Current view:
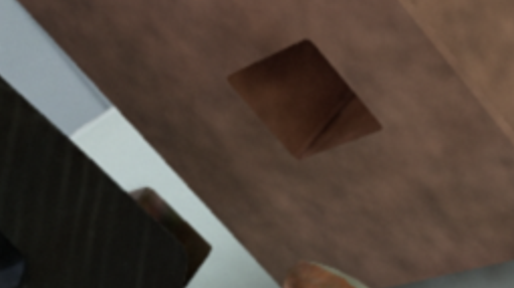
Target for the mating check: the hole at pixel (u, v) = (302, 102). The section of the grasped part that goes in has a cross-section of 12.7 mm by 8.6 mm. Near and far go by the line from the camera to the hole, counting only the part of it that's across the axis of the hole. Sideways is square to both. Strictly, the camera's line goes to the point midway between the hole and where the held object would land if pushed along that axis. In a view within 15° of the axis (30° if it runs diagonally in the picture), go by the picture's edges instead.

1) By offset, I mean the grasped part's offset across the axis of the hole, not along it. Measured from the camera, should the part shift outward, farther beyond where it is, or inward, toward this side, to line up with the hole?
Inward
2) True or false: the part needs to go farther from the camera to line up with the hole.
False
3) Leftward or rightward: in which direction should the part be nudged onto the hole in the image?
Rightward
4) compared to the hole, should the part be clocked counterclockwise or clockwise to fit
counterclockwise
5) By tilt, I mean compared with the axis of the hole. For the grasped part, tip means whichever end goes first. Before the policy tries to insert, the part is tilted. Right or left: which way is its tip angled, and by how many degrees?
Left, 4 degrees
